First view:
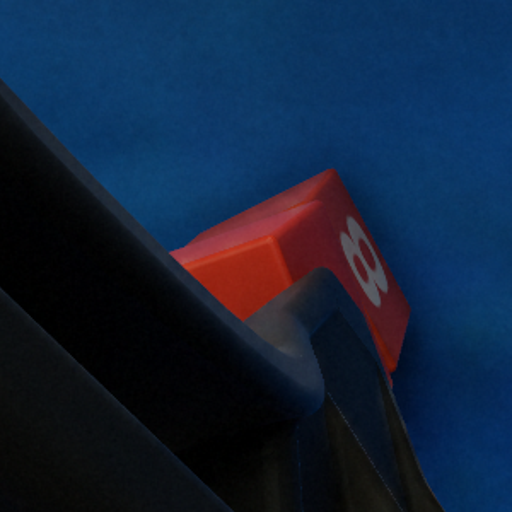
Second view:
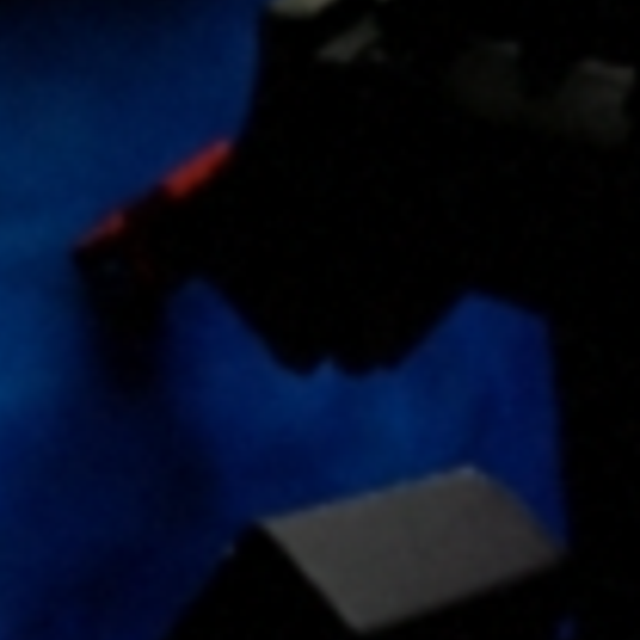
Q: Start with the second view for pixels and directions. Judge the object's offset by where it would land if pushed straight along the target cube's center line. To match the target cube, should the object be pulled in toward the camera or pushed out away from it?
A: Pulled in
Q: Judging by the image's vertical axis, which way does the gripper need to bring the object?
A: Down
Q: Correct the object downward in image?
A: Yes
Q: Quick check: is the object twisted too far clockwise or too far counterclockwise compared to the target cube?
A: clockwise
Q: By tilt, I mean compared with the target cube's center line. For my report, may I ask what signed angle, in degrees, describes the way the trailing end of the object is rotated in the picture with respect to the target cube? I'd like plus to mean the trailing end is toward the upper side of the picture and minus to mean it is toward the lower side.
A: +4°
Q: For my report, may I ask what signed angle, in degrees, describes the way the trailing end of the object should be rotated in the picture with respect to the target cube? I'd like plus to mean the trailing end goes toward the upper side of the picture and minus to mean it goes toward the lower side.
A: -4°
